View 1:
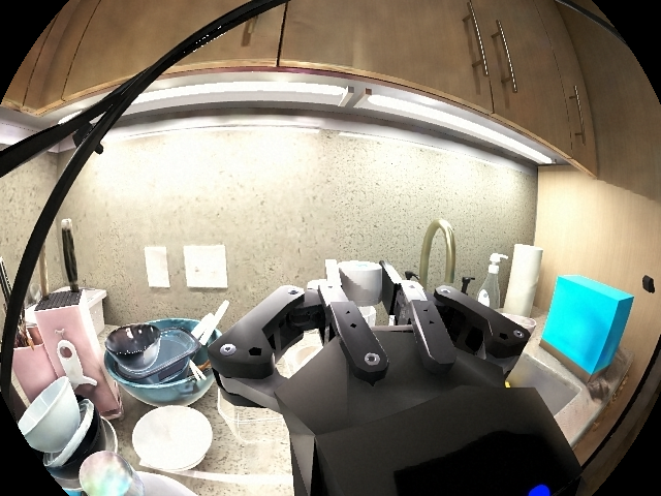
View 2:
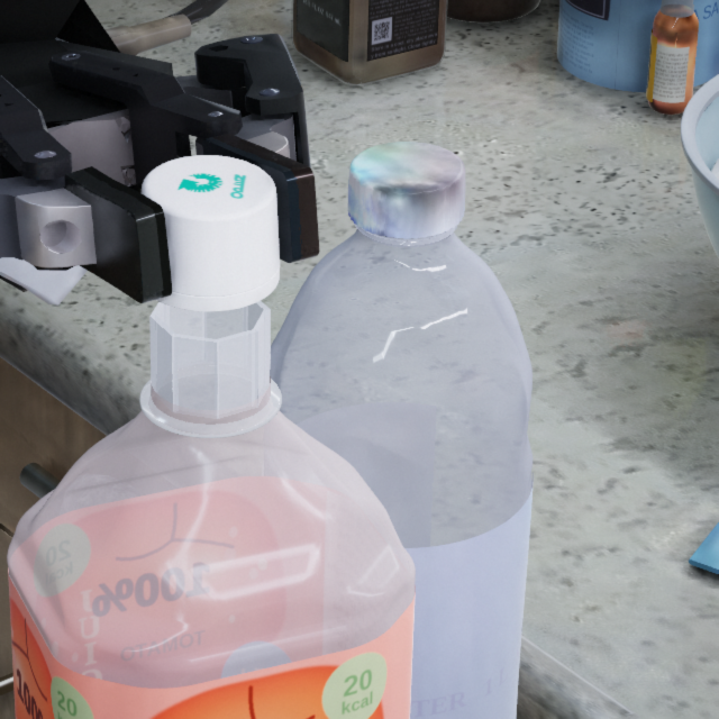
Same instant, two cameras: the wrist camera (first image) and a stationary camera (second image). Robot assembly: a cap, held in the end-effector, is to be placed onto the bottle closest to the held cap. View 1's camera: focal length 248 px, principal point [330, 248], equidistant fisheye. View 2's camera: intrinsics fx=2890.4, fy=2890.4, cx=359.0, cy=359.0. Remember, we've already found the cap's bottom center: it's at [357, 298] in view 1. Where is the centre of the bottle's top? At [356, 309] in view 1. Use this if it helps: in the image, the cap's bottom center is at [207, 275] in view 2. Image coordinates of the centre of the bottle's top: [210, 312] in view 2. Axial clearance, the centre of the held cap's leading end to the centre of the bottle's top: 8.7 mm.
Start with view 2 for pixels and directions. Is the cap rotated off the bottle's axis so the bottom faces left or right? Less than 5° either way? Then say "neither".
neither

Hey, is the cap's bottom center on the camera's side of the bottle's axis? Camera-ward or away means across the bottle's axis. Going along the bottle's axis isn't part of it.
No

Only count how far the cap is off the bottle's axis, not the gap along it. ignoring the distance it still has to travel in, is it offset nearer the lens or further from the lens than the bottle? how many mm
further from the lens, 1.8 mm

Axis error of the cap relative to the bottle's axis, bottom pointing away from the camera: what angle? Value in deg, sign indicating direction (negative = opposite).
+2

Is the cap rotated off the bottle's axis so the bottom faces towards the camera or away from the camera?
Away

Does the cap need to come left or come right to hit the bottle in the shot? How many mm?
Right, 0.6 mm

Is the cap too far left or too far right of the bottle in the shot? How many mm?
Left, 0.6 mm
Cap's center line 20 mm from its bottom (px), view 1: [359, 269]
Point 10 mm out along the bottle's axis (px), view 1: [357, 295]
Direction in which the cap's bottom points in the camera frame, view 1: [-0.03, 0.99, 0.12]
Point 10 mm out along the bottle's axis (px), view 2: [209, 273]
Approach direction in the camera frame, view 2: [-0.02, 0.86, 0.50]
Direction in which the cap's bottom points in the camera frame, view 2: [-0.05, 0.85, 0.53]
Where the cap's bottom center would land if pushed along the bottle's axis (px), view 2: [207, 308]
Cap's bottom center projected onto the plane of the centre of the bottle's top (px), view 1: [356, 310]

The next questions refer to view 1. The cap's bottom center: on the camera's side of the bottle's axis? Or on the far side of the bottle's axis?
Camera's side

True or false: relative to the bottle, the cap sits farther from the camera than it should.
False
